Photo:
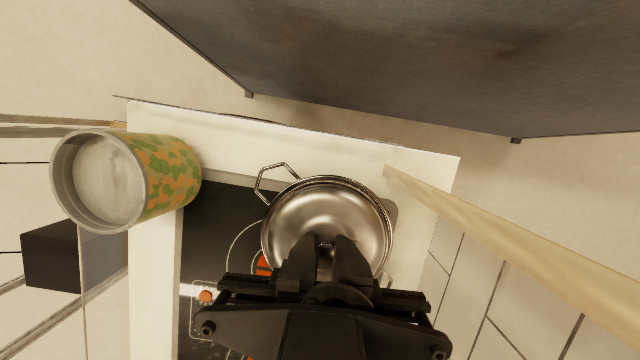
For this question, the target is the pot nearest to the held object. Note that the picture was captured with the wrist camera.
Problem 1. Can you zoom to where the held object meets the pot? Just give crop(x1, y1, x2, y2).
crop(190, 80, 440, 330)
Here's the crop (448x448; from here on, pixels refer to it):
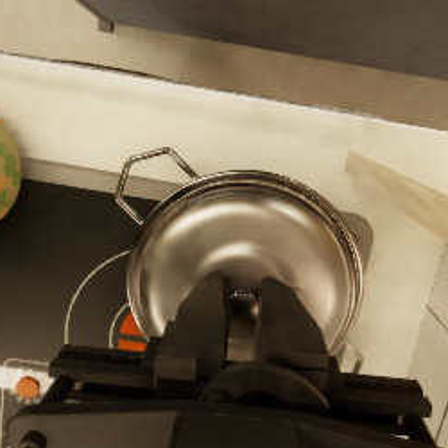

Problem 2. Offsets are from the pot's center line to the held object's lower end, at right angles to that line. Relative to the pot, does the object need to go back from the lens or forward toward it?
Back from the lens, 2 mm.

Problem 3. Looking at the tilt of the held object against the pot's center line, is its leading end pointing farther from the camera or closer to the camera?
Farther
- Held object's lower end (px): [242, 289]
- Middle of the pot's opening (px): [244, 287]
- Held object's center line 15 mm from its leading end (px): [242, 306]
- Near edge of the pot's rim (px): [243, 177]
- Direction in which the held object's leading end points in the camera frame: [0.03, -0.14, 0.99]
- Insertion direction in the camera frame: [0.02, -0.20, 0.98]
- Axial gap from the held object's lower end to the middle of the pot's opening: 5 mm
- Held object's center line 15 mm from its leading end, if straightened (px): [242, 309]
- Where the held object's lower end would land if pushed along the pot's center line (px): [242, 284]
